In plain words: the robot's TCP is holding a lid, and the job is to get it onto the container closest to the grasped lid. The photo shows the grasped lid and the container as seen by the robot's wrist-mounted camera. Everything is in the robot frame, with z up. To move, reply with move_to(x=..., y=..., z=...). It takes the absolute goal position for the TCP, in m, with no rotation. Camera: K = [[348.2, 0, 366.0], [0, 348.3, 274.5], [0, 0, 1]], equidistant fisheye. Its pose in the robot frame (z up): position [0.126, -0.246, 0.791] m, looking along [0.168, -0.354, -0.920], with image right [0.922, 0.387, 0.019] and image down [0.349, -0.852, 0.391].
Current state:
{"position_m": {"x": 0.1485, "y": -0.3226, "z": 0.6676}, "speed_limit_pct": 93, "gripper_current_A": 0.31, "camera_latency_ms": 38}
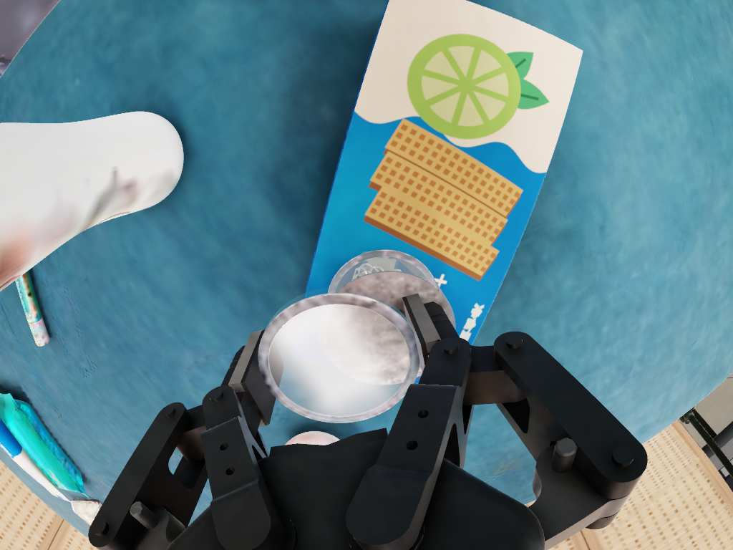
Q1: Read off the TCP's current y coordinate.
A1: -0.3226 m
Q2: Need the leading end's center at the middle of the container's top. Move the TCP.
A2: move_to(x=0.1663, y=-0.3142, z=0.6522)
